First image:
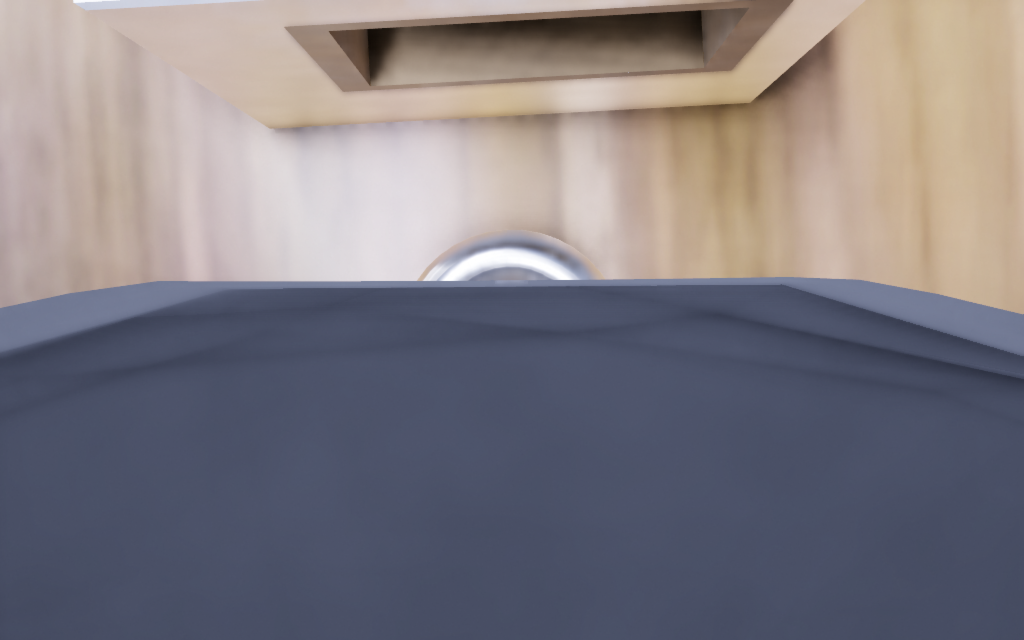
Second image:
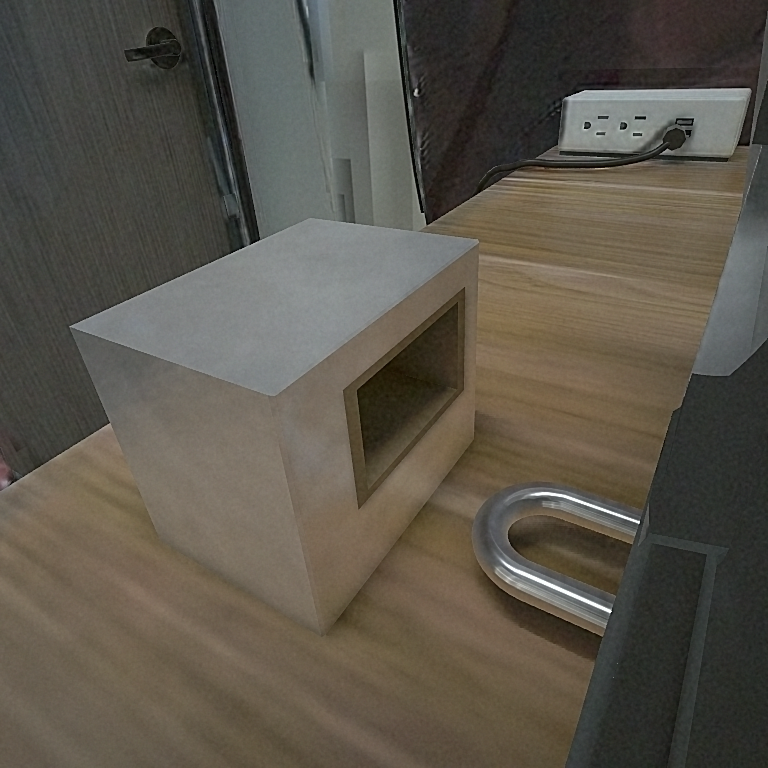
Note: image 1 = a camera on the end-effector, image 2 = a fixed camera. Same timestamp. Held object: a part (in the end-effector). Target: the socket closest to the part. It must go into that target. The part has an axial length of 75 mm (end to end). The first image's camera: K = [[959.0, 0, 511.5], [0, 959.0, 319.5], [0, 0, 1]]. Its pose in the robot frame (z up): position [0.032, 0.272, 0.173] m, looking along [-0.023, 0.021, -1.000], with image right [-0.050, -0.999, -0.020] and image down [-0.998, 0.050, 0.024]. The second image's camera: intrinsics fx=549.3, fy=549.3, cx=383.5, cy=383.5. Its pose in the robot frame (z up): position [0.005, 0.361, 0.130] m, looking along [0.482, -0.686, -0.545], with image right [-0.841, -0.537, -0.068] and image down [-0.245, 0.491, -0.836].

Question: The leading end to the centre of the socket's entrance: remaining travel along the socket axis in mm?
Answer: 19 mm

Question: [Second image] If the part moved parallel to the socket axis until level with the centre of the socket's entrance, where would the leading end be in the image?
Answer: [408, 486]

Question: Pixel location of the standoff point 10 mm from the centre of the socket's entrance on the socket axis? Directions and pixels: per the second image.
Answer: [454, 401]

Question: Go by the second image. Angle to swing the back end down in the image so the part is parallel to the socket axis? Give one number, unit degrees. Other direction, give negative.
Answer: 1

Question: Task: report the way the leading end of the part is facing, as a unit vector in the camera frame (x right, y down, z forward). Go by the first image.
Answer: [-0.05, -1.00, -0.01]

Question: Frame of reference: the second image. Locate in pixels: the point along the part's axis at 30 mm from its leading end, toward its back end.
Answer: [610, 562]

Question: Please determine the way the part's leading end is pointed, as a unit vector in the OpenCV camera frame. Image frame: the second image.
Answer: [-0.84, -0.24, 0.48]

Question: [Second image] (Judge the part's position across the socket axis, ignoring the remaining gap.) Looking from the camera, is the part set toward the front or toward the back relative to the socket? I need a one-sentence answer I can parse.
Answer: It is set toward the back.

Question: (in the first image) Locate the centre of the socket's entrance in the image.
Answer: [537, 51]

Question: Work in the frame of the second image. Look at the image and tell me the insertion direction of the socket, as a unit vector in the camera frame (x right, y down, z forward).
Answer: [-0.84, -0.25, 0.48]

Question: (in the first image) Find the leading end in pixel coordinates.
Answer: [505, 229]

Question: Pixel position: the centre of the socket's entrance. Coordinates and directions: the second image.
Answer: [415, 389]

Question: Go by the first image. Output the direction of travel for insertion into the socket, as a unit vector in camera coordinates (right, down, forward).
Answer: [-0.05, -1.00, -0.02]

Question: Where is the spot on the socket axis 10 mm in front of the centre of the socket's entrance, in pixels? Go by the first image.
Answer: [541, 136]

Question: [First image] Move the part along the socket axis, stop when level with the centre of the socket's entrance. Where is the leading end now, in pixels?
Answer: [498, 99]

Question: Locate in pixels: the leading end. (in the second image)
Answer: [478, 512]
